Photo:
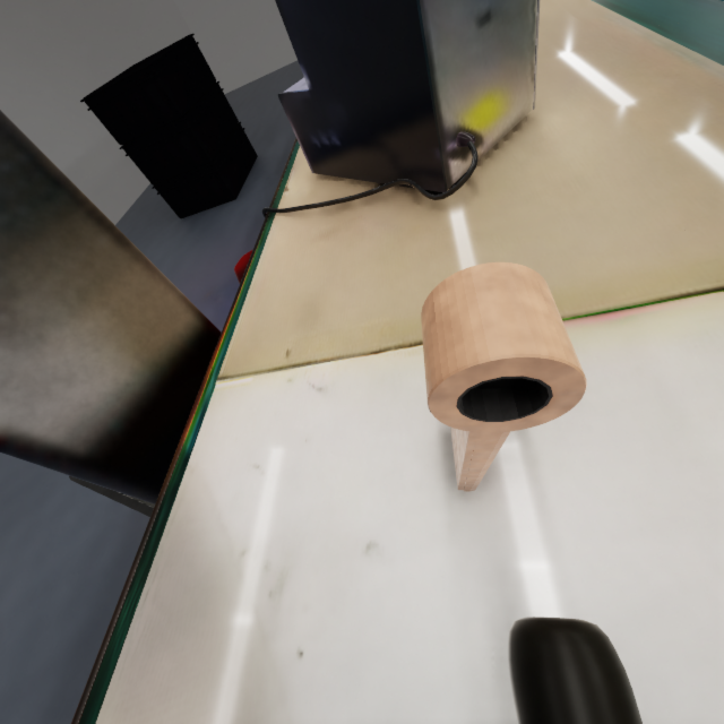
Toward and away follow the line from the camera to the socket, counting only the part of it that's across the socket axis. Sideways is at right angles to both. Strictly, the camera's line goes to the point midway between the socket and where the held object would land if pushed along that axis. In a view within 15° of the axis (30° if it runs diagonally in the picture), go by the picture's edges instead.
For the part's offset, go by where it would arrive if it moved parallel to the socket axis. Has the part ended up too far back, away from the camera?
No
